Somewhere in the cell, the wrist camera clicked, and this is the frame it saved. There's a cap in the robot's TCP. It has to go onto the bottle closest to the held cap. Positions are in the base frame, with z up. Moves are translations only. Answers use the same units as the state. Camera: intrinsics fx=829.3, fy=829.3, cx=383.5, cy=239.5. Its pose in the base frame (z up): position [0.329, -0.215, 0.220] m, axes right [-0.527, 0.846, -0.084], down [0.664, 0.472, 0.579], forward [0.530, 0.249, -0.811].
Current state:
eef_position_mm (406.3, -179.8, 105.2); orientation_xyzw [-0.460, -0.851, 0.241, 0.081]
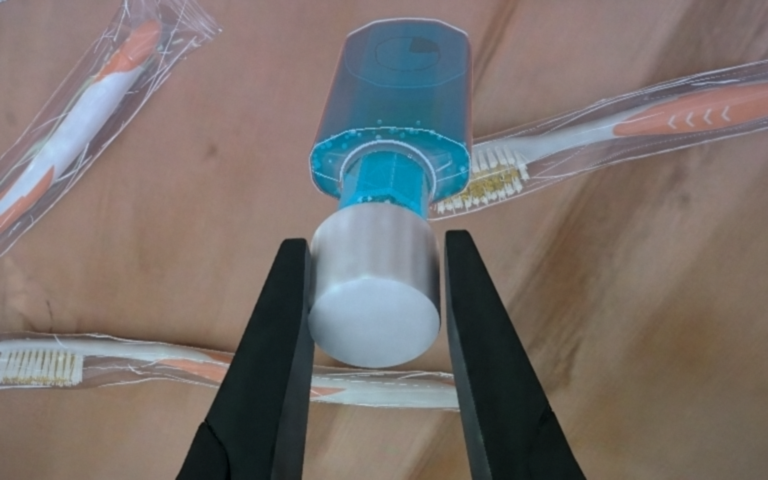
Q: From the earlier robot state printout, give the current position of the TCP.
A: (406.3, -179.8, 105.2)
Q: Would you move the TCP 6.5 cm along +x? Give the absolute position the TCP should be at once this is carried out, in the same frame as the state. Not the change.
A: (471.3, -179.8, 105.2)
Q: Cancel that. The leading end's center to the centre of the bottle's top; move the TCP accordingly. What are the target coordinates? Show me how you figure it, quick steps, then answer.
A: Now at (406.3, -179.8, 105.2)
Move by (4.0, 2.3, -14.7)
x: 406.3 + 4.0 = 410.3
y: -179.8 + 2.3 = -177.5
z: 105.2 - 14.7 = 90.5
So: (410.3, -177.5, 90.5)
